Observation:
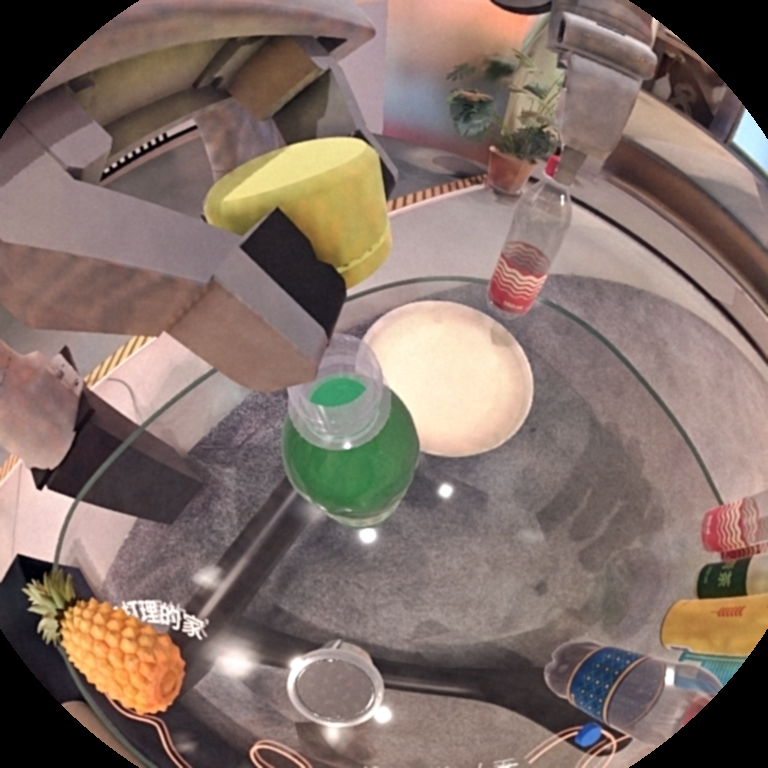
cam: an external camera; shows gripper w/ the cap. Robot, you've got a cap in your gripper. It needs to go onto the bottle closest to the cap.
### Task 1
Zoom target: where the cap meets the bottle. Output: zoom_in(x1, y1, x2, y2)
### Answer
zoom_in(120, 130, 490, 500)
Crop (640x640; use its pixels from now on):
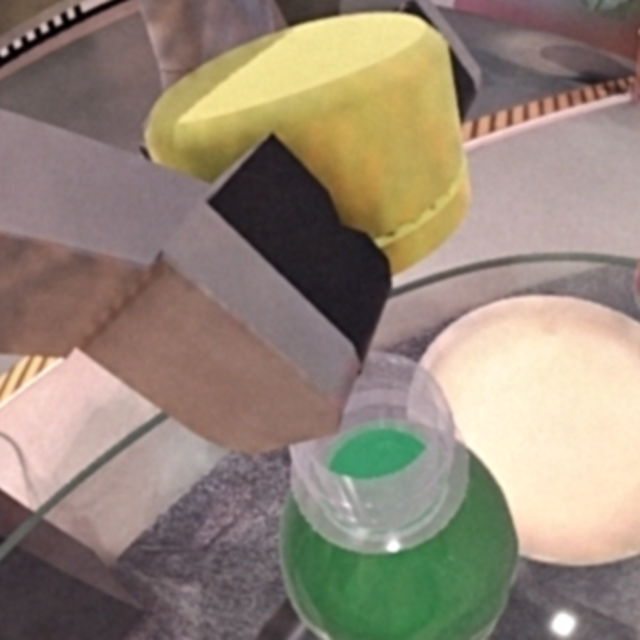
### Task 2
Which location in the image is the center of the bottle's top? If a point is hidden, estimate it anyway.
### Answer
[367, 415]
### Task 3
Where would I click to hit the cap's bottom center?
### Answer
[333, 210]
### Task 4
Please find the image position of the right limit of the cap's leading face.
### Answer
[465, 175]
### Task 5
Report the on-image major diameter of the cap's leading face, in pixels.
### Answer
273
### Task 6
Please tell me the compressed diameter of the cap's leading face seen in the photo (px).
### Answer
139
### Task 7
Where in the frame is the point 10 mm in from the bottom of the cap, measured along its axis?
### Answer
[309, 135]
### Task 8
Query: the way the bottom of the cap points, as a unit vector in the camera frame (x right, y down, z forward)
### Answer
[0.12, 0.53, 0.84]
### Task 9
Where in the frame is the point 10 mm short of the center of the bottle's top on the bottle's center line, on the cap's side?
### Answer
[359, 377]
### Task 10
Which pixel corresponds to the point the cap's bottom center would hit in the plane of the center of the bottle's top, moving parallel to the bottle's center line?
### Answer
[364, 380]
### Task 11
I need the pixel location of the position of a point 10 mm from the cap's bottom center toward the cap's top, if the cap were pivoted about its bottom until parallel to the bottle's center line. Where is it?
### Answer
[321, 135]
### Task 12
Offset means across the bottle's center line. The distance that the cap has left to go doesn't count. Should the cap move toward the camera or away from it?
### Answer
toward
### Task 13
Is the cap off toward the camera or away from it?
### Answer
away
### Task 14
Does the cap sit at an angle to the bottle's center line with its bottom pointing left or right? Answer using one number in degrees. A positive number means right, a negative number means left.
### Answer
7
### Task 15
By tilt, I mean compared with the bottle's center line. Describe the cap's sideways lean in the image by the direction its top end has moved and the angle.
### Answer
Left, 7°
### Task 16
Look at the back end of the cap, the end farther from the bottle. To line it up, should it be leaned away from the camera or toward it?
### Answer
Toward it
